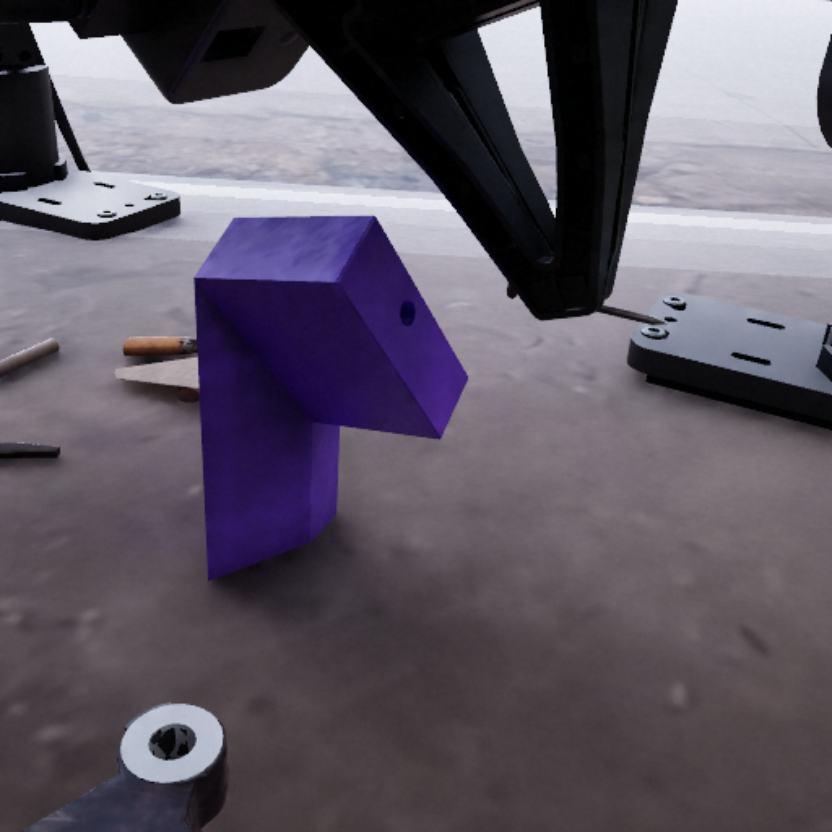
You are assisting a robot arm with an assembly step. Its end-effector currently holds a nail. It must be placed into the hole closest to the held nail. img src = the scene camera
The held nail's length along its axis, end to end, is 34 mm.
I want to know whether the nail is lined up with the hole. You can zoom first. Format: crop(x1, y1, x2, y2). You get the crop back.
crop(320, 70, 710, 460)
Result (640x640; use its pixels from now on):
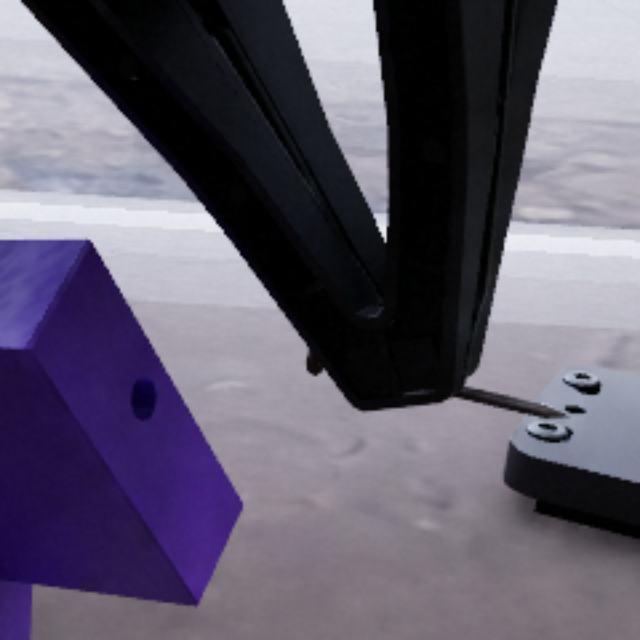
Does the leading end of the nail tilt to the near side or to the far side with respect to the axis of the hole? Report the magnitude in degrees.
far side, 2 degrees
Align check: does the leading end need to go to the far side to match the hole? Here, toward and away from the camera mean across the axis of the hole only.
no
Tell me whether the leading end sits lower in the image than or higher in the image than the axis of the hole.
higher
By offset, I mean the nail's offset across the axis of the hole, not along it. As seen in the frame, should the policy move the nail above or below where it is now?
Below
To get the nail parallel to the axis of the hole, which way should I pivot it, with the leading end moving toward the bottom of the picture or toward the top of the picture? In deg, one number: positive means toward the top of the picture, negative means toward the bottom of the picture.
-10
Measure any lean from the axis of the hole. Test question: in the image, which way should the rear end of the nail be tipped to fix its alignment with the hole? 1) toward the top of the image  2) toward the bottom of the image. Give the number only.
1
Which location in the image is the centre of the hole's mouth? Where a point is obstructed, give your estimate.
(144, 398)
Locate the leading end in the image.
(314, 358)
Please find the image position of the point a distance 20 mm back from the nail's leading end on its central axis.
(459, 391)
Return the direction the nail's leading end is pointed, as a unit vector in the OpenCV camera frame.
[-0.80, -0.27, 0.54]
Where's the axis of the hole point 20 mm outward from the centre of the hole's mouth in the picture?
(278, 405)
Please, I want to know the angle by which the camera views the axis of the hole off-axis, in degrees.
56 degrees
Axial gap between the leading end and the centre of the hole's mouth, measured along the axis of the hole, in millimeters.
22.2 mm
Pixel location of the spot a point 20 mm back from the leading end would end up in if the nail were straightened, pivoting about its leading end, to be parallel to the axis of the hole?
(465, 363)
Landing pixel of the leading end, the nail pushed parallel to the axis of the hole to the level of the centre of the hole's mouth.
(166, 353)
